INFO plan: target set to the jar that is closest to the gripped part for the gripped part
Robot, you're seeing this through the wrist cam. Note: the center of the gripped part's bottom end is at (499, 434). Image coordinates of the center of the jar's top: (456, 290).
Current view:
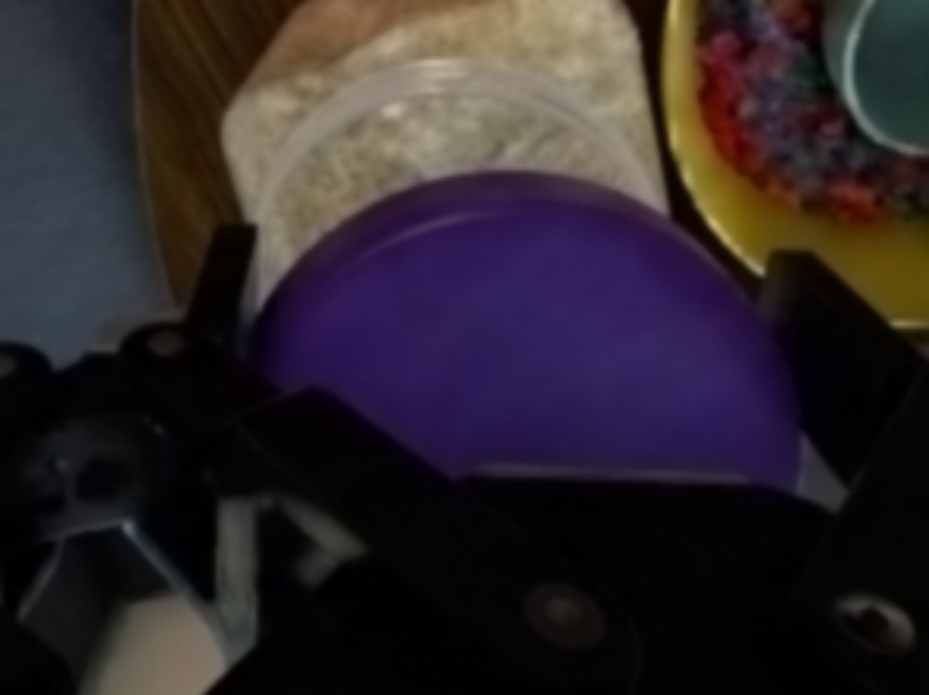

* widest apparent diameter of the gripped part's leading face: 542 px
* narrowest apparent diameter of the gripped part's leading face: 485 px
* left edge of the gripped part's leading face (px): (224, 462)
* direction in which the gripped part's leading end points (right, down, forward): [-0.02, -0.28, 0.96]
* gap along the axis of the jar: 36.0 mm
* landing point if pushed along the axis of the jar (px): (488, 328)
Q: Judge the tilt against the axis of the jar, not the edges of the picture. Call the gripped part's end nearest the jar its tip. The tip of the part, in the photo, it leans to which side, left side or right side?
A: left
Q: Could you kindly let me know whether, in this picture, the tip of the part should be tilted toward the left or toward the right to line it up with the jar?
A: The tip should be tilted toward the right.
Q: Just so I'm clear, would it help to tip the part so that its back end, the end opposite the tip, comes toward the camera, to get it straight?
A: No
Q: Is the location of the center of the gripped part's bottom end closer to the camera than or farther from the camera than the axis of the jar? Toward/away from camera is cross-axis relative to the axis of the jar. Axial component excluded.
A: farther
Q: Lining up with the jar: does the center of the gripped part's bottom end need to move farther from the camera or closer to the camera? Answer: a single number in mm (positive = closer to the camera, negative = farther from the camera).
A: 9.3
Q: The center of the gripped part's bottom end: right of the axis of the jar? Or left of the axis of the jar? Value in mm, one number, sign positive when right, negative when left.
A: 6.0
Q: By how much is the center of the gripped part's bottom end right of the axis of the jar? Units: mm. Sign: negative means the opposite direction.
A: 6.0
